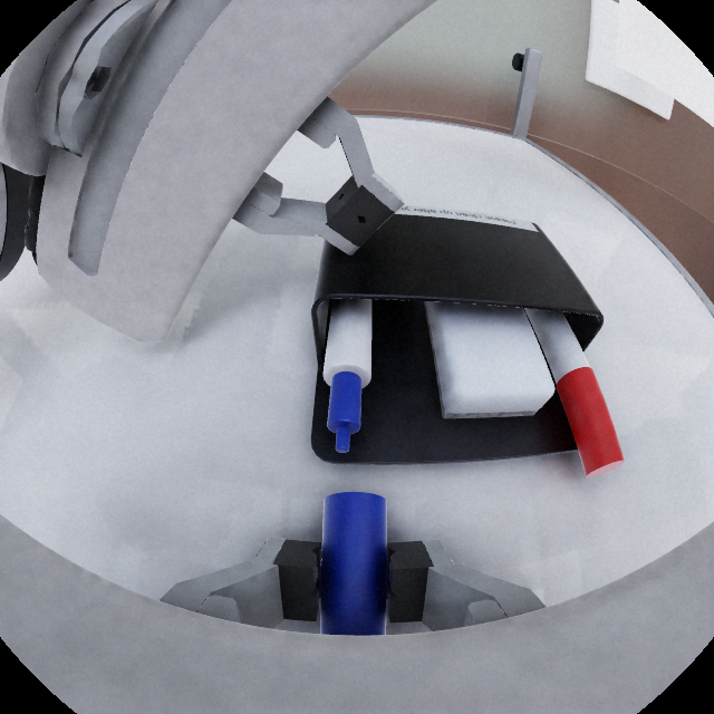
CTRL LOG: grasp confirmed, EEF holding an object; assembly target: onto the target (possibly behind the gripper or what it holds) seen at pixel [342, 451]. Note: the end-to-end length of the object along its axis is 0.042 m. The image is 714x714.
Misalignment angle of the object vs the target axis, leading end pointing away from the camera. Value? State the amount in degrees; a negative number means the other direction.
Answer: 7

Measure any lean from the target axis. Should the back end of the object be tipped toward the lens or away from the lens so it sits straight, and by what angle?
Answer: Away from the lens, 7°

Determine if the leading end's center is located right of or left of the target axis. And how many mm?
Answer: 4.6 mm right

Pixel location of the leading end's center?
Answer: (355, 502)

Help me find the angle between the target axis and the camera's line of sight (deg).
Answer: 69

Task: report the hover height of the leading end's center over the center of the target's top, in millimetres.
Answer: 16.1

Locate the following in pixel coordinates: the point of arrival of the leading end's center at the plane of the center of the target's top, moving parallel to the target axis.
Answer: (356, 453)
